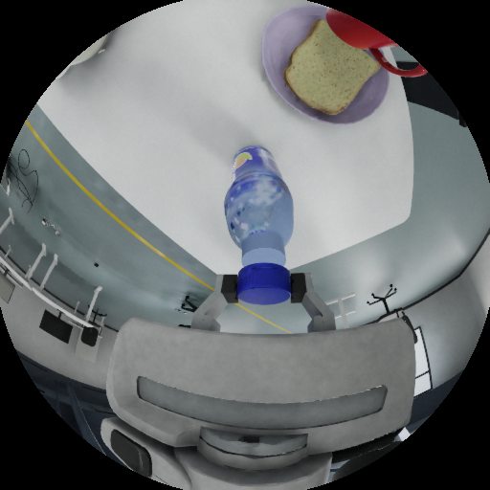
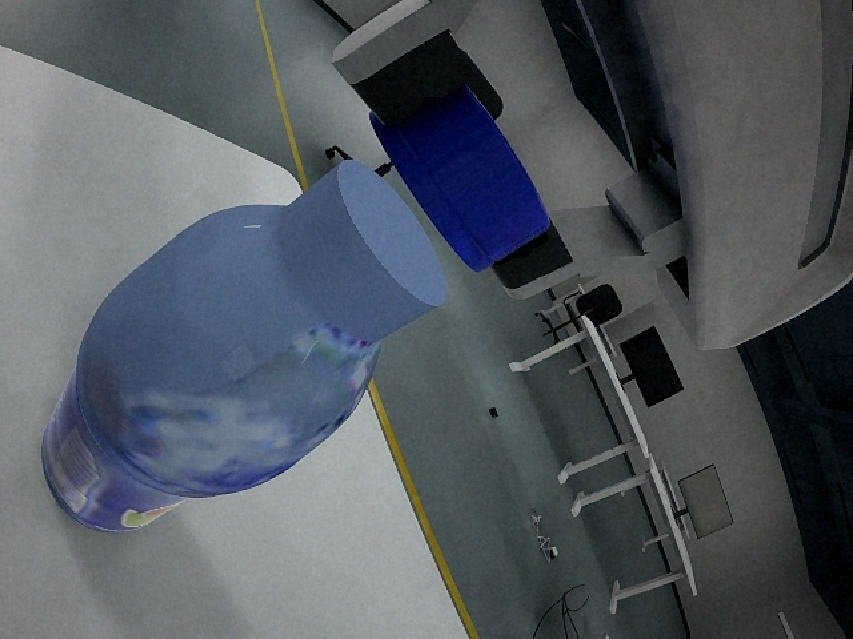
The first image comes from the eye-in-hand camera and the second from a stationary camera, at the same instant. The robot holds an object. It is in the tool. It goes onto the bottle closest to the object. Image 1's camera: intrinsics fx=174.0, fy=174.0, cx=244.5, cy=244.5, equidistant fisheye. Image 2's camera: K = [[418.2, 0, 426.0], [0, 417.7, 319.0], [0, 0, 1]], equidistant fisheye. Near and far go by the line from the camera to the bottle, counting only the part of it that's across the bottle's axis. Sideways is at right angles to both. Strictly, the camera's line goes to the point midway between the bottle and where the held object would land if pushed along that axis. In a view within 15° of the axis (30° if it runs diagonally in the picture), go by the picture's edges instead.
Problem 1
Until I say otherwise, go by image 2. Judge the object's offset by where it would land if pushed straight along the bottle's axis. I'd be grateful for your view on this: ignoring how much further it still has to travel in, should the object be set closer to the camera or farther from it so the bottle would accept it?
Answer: closer
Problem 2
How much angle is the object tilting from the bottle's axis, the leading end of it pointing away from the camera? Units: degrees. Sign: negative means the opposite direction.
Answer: -6
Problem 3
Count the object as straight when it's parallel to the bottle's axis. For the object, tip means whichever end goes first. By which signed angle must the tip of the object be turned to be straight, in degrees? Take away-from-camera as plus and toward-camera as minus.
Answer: +6°
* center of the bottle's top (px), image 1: (263, 262)
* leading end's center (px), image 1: (264, 275)
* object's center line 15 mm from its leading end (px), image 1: (264, 294)
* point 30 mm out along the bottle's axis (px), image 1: (266, 297)
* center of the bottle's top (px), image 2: (397, 229)
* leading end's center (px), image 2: (426, 190)
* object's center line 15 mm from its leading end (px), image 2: (487, 151)
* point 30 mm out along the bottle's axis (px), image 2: (525, 145)
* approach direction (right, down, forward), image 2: [-0.80, 0.46, 0.38]
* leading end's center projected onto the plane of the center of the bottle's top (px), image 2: (396, 212)
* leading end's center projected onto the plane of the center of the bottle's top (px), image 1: (263, 267)
